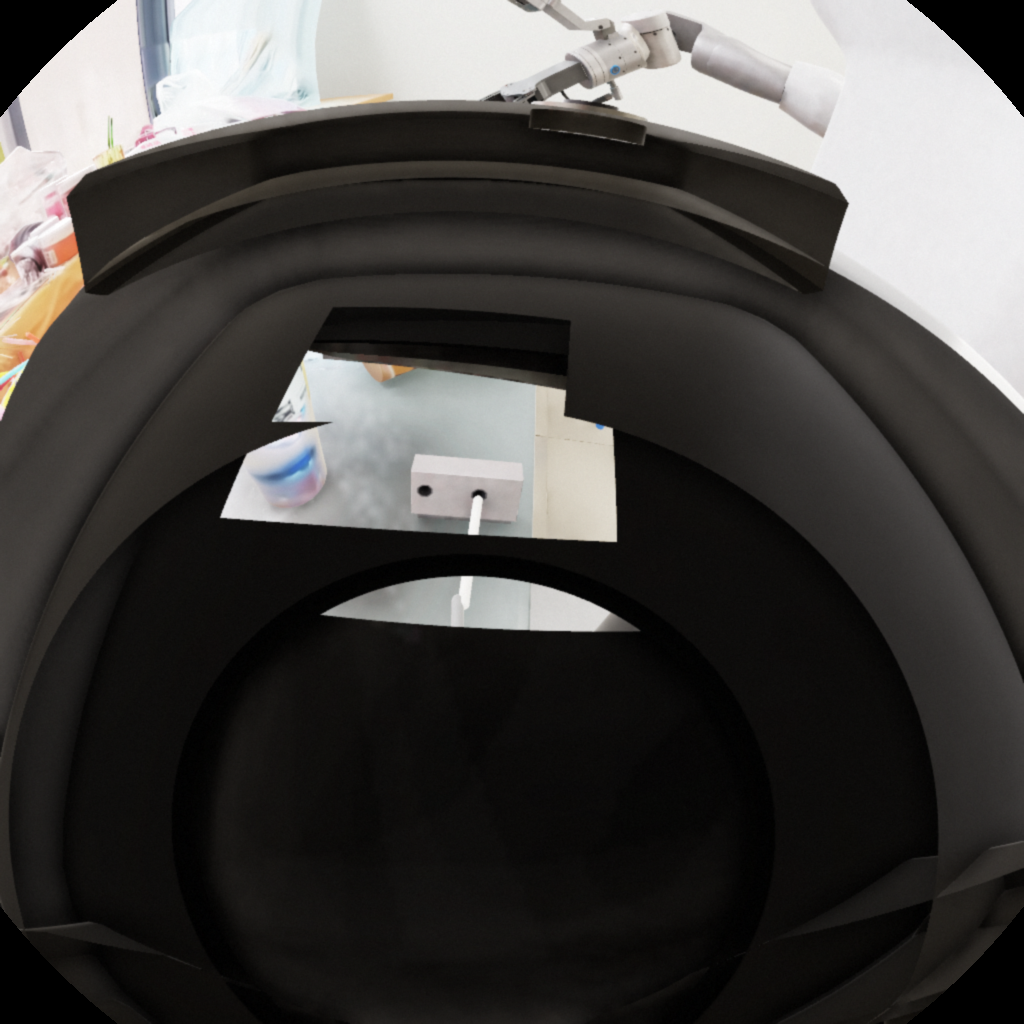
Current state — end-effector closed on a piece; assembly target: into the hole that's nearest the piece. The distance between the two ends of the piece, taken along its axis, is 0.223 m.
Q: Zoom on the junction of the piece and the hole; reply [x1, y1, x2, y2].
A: [450, 450, 550, 550]
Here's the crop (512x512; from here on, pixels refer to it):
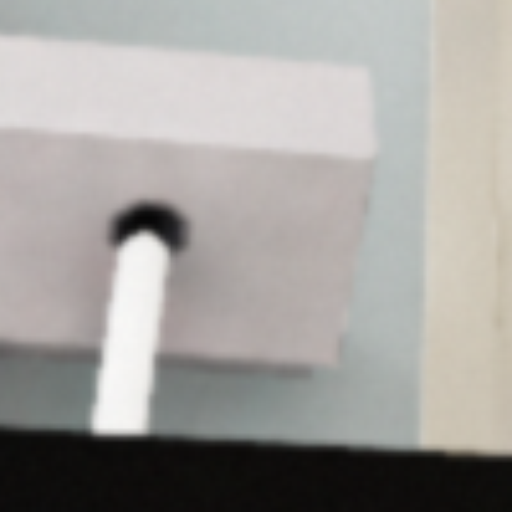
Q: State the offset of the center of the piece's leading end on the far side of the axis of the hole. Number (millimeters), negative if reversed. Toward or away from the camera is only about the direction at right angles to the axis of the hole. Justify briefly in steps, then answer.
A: Leading end at (144, 243), hole at (149, 231)
Gap along the axis ≈ 2.4 mm
Pushed straight in, it lands at (144, 232)
Its miss has a component of 0.3 px farther from the camera
Scale that way ≈ 6.22 px/mm
Offset = 0.3 / 6.22 = 0.0 mm
So: 0.0
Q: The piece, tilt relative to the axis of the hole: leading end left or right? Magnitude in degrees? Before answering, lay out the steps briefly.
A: Leading end at (144, 243)
20 mm back along its center line: (139, 344)
If it were straight, that would be at (140, 343)
The difference has a component of 0.4 px left
At about 8.26 px/mm, that's 0.4 / 8.26 = 0.0 mm
Its tail end leans asin(0.0 / 20) = 0° that way
So: 0°
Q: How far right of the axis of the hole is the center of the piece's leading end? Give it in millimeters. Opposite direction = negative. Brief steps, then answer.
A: Leading end at (144, 243), hole at (149, 231)
Gap along the axis ≈ 2.4 mm
Pushed straight in, it lands at (144, 232)
Its miss has a component of 4.8 px left
Scale that way ≈ 7.77 px/mm
Offset = 4.8 / 7.77 = 0.6 mm
So: -0.6
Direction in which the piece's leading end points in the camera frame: [-0.03, -0.64, 0.77]
